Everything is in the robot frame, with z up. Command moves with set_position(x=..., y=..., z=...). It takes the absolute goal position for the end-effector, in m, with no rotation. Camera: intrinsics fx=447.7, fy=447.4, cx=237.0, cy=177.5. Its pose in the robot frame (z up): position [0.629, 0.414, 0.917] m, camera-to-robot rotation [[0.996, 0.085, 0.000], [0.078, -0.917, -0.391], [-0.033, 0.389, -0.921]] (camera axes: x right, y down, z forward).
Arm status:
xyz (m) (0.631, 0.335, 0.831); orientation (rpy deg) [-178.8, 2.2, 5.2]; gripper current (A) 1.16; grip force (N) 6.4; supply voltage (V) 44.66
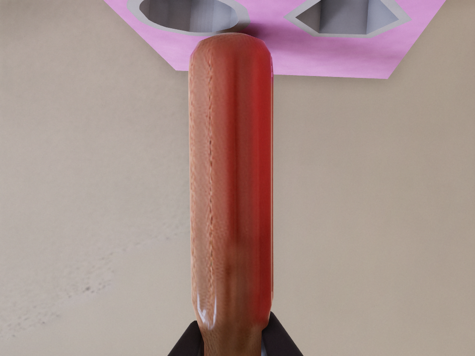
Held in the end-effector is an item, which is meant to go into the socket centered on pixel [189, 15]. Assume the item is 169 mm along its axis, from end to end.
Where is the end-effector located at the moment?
(0.631, 0.335, 0.831)
